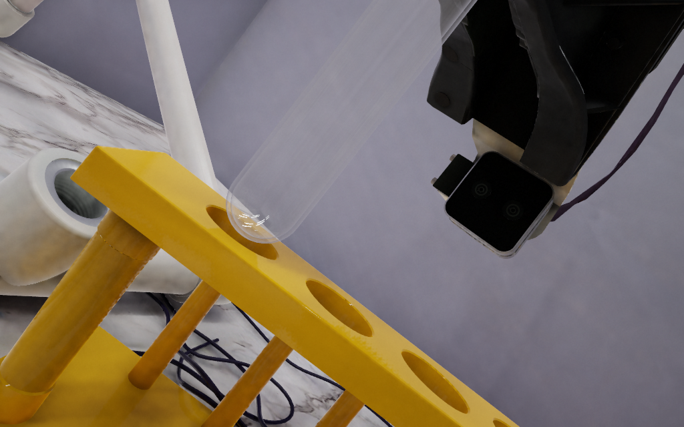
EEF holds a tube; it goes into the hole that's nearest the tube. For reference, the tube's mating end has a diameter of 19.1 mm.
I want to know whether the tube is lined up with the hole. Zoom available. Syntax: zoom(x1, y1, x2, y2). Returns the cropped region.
zoom(180, 30, 460, 310)
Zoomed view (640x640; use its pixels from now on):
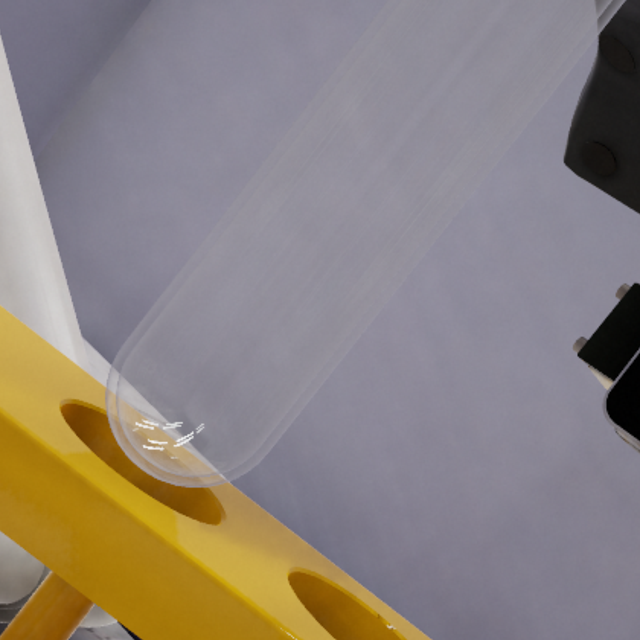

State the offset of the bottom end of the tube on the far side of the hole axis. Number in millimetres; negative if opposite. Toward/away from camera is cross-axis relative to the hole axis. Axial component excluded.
-4.3

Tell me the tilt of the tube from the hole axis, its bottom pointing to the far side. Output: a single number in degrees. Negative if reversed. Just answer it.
0

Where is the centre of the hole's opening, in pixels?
(144, 461)

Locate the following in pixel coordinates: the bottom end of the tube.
(143, 467)

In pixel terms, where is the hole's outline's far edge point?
(158, 444)

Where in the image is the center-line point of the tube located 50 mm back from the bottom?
(427, 102)

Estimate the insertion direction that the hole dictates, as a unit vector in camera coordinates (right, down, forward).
[-0.62, 0.78, 0.08]

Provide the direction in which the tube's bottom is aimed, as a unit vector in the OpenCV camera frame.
[-0.62, 0.78, 0.07]

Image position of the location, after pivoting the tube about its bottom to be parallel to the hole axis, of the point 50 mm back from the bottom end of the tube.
(426, 100)

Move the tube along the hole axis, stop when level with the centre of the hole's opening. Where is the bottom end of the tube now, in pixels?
(141, 470)

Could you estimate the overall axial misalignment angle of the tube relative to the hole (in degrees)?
0 deg
